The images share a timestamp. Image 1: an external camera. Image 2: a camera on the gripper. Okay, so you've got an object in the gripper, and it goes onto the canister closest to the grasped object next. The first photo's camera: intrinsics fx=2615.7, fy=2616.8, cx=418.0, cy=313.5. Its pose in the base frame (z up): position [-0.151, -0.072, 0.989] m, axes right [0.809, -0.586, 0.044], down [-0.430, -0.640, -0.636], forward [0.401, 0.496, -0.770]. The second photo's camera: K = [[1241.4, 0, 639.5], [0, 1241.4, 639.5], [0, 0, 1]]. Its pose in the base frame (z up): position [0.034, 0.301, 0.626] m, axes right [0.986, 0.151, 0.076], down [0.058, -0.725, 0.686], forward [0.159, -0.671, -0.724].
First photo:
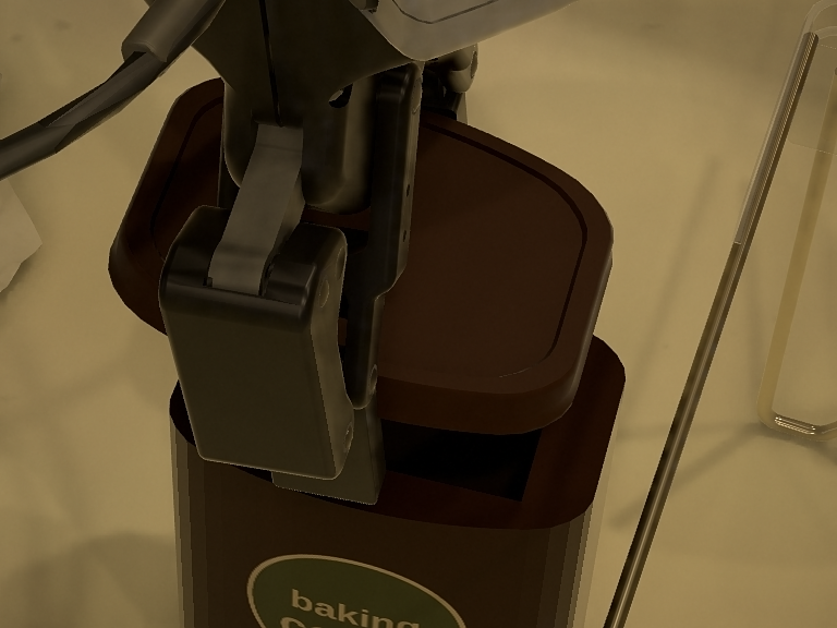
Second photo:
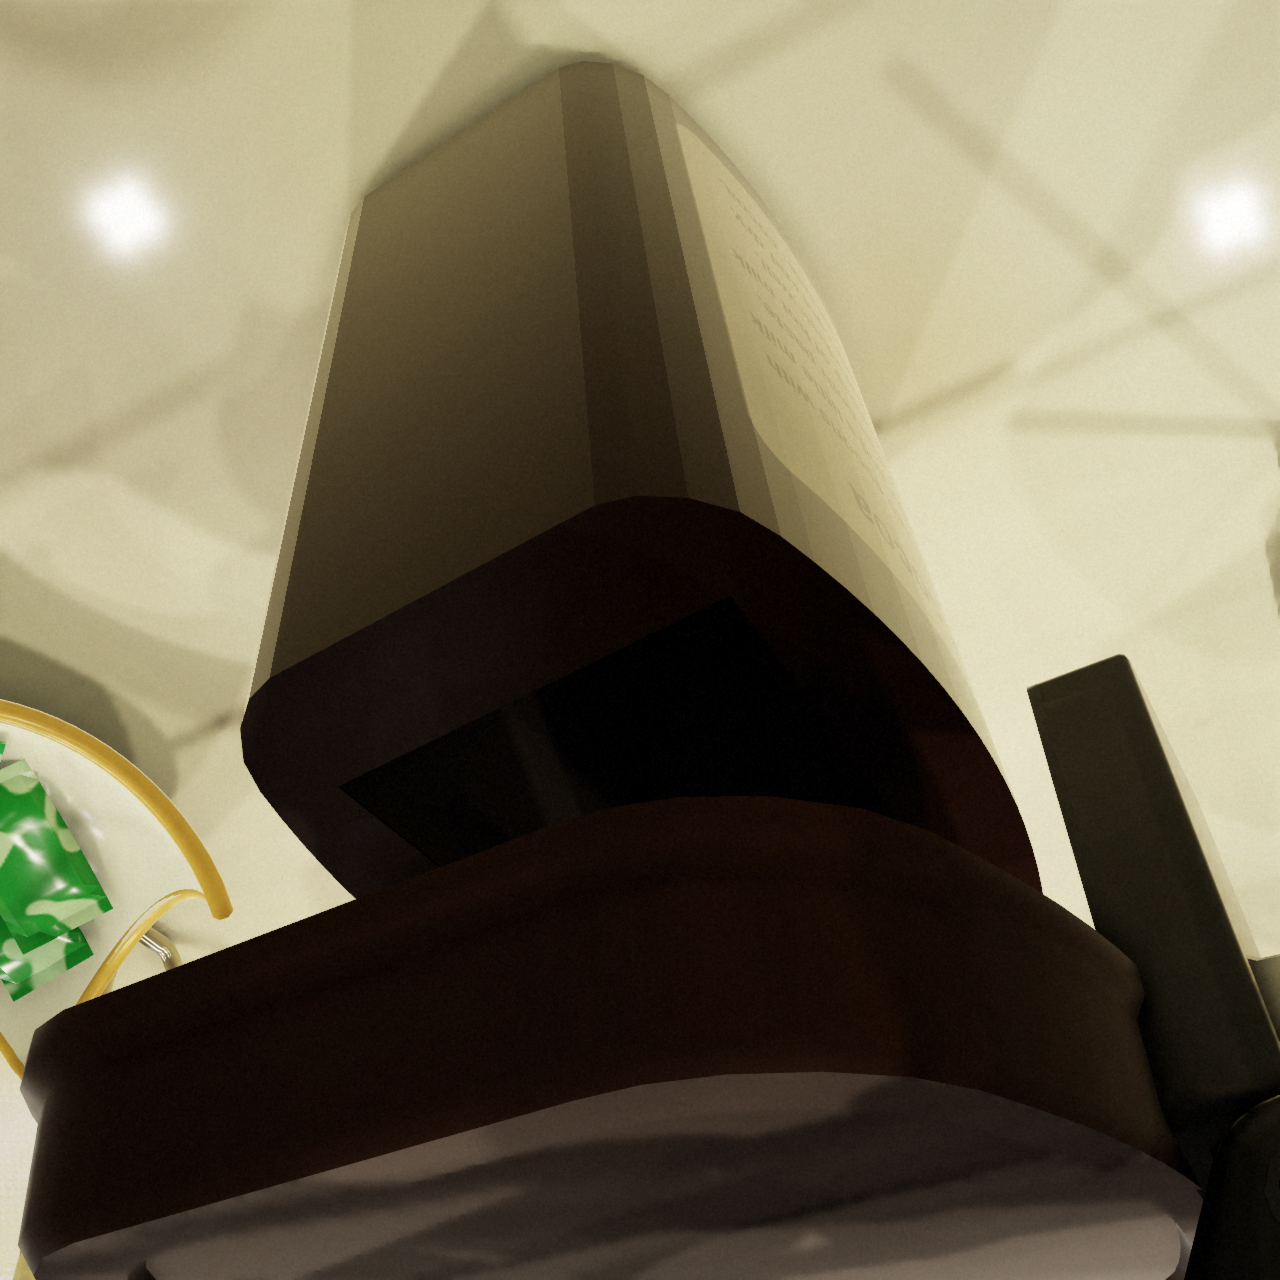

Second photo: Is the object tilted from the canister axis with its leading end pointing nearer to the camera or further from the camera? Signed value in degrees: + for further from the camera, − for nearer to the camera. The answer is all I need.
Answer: -8

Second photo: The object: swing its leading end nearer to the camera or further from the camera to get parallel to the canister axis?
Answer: further

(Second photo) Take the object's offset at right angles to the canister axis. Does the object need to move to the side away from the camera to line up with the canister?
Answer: Yes

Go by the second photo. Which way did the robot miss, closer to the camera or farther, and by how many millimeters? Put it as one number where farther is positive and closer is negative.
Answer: -11 mm
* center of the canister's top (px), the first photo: [399, 389]
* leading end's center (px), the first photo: [363, 264]
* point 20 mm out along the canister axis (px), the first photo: [403, 330]
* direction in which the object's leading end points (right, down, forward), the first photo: [-0.15, 0.55, 0.82]
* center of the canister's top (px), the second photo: [694, 867]
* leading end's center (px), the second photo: [724, 1125]
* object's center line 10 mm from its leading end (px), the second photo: [741, 1262]
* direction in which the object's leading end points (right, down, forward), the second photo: [-0.09, -0.78, 0.62]
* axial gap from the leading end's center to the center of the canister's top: 33 mm
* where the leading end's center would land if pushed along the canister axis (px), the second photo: [682, 802]
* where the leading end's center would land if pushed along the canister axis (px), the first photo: [359, 364]
